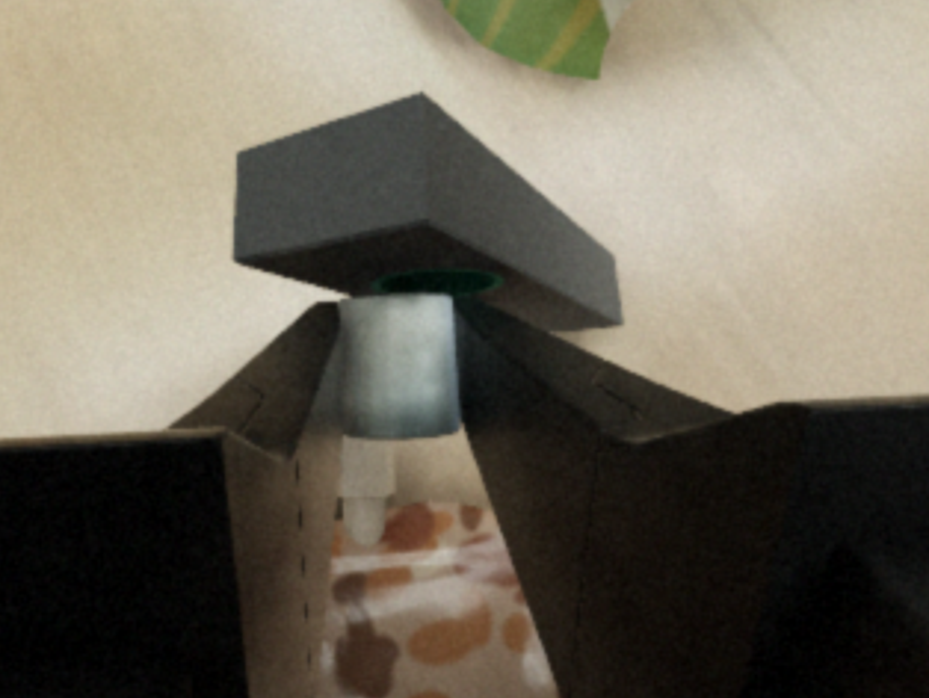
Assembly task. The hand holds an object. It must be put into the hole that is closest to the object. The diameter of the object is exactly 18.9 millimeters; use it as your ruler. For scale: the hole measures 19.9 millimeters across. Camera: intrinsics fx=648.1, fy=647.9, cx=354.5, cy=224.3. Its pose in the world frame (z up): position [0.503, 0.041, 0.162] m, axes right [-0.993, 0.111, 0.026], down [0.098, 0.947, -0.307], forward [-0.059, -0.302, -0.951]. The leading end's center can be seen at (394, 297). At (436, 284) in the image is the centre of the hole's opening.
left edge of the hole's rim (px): (378, 286)
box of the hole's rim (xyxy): [379, 270, 495, 296]
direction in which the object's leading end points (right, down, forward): [-0.03, -0.98, 0.21]
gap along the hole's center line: 3 mm
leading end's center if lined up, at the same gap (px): (437, 301)
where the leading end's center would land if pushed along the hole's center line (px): (393, 280)
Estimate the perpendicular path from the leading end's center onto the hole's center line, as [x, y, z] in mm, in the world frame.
[-7.7, 0.8, -3.4]
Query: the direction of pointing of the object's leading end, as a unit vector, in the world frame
[-0.07, -0.99, 0.10]
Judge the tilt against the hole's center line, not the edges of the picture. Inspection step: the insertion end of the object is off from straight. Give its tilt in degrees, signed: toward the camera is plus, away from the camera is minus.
6°
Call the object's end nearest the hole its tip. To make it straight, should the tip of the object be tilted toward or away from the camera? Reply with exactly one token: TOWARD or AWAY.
AWAY
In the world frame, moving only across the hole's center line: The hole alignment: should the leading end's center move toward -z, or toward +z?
-z
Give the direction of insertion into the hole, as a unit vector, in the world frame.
[-0.10, -1.00, 0.00]
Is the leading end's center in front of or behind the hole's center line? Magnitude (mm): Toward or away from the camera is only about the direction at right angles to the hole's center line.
Can't tell exactly from this view: somewhere between 8 mm in front and 2 mm behind. I'd look again from closer, or from another side.
